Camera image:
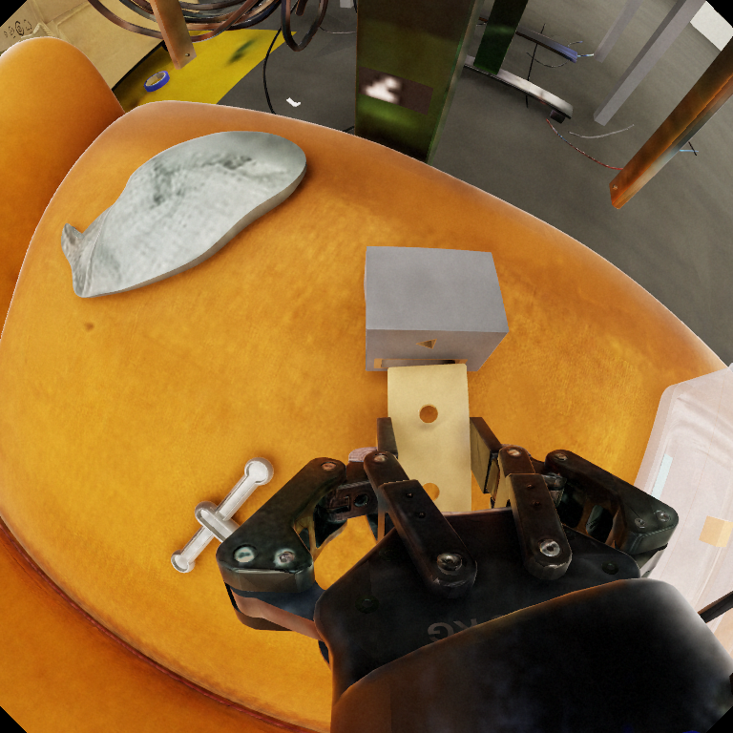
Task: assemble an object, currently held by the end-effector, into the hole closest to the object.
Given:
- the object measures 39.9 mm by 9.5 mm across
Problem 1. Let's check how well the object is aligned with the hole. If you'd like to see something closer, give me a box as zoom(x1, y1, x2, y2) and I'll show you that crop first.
zoom(330, 330, 520, 520)
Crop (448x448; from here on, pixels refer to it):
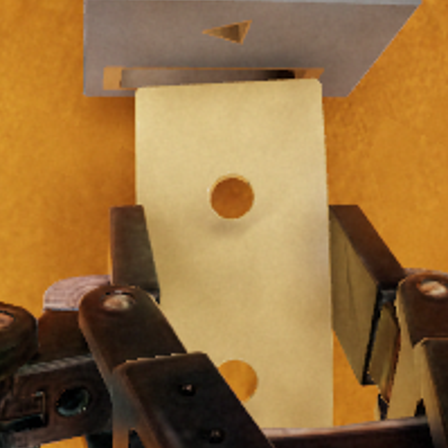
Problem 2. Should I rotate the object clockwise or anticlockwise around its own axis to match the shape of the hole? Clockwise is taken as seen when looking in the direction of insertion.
clockwise
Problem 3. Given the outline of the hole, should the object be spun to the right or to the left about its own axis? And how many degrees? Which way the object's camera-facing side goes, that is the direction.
right, 12°
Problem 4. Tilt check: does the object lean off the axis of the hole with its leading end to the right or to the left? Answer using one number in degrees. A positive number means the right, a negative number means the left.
1
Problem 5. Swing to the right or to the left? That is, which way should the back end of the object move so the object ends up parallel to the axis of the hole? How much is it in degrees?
right, 1°
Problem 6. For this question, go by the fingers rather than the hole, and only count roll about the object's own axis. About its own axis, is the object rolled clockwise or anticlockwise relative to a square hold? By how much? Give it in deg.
anticlockwise, 12°
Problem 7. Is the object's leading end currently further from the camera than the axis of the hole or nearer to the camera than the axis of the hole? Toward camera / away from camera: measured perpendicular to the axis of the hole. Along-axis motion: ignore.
nearer
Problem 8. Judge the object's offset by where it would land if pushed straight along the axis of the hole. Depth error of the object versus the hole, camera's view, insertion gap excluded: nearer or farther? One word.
nearer
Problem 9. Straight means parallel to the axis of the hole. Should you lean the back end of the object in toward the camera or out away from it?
toward
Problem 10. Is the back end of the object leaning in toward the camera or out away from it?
away
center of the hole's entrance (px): (212, 79)
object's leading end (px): (228, 88)
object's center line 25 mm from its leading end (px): (232, 202)
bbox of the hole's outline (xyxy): [119, 68, 307, 88]
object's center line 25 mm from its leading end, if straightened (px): (234, 199)
